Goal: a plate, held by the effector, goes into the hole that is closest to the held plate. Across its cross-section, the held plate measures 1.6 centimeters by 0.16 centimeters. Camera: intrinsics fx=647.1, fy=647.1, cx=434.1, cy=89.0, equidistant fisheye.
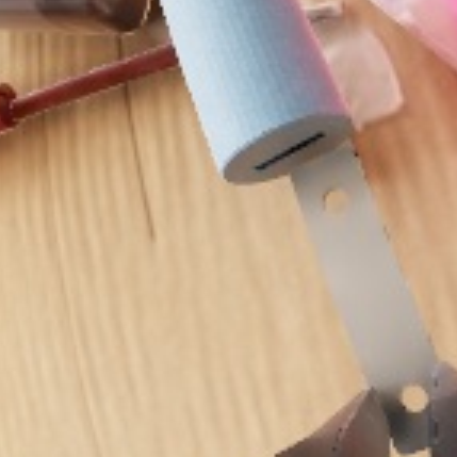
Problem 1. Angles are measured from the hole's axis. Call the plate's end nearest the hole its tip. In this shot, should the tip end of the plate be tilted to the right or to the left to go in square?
It should be tilted to the left.
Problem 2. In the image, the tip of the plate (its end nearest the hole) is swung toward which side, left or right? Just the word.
right
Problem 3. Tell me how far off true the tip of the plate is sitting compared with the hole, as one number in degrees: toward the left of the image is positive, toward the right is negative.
-4°
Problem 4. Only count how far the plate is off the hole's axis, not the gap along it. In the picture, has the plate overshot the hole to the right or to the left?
It has overshot to the right.
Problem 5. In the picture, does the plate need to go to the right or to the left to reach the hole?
It needs to go to the left.
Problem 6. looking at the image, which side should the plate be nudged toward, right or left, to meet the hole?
left
